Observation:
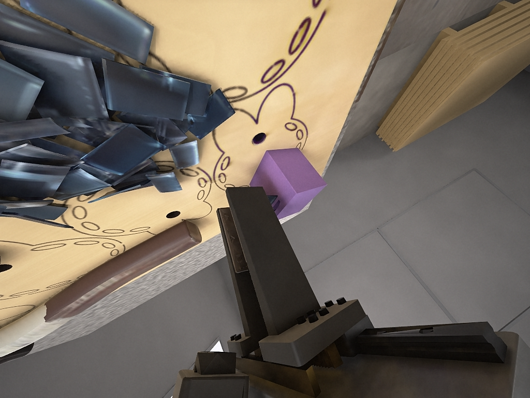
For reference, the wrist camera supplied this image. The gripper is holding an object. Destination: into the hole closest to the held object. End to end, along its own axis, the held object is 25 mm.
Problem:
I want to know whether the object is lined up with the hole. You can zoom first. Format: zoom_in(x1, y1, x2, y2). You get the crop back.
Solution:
zoom_in(220, 130, 320, 230)
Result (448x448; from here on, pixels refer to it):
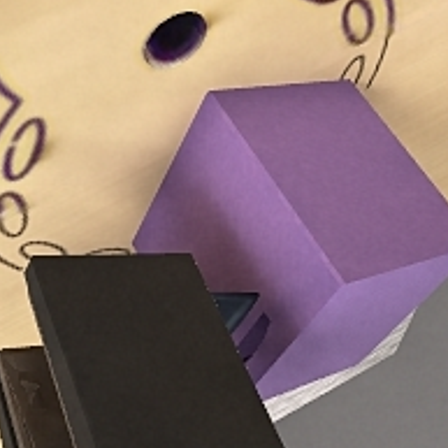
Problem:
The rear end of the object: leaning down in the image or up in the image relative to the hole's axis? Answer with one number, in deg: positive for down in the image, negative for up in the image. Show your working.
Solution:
Leading end at [239, 320]
10 mm back along its center line: [188, 321]
If it were straight, that would be at [193, 334]
The difference has a component of 14.1 px up in the image
At about 5.97 px/mm, that's 14.1 / 5.97 = 2.4 mm
Its rear end leans asin(2.4 / 10) = 14° that way, so its leading end points down in the image
=> -14
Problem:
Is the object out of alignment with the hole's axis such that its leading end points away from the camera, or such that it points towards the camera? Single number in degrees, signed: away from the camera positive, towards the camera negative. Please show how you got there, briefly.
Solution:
If it were straight, the object would be seen about 53° from end-on
It's seen about 58° from end-on
Its rear end leans 58 - 53 = 5° away from the camera, so its leading end points towards the camera
=> -5
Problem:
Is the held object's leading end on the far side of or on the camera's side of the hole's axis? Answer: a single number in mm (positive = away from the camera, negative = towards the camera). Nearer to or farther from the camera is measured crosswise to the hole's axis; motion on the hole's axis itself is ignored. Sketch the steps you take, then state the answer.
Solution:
Leading end at [239, 320], hole at [247, 347]
Gap along the axis ≈ 1.2 mm
Pushed straight in, it lands at [244, 319]
Its miss has a component of 6.1 px towards the camera
Scale that way ≈ 3.47 px/mm
Offset = 6.1 / 3.47 = 1.8 mm
=> -1.8
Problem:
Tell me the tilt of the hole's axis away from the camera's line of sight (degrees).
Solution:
53°
